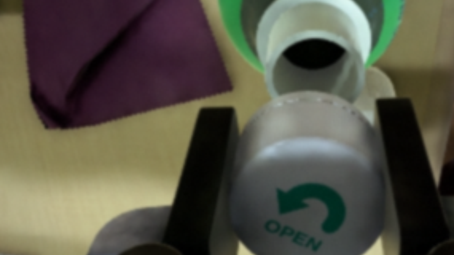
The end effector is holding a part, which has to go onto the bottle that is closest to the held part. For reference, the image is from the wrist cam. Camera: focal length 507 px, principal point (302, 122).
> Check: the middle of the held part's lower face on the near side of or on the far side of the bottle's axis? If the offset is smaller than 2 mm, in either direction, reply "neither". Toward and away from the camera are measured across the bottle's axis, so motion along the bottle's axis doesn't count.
far side

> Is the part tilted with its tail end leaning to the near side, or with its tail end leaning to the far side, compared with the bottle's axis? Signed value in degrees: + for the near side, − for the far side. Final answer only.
8

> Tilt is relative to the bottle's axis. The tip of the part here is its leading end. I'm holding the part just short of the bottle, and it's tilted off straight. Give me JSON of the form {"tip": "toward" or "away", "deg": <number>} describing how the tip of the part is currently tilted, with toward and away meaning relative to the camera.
{"tip": "away", "deg": 8}

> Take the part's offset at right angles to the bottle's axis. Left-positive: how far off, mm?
2 mm

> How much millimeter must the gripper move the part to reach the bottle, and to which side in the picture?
2 mm to the right

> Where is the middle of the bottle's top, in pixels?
(314, 77)

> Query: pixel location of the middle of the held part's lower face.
(308, 156)

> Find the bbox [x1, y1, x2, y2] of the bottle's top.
[264, 30, 365, 120]

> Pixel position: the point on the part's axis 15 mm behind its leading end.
(308, 194)

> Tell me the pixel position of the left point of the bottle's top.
(264, 79)

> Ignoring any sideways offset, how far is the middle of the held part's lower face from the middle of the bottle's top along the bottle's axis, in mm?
24 mm

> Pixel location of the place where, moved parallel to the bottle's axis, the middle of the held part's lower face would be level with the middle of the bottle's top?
(307, 100)

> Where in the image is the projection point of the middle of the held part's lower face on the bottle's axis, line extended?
(317, 131)
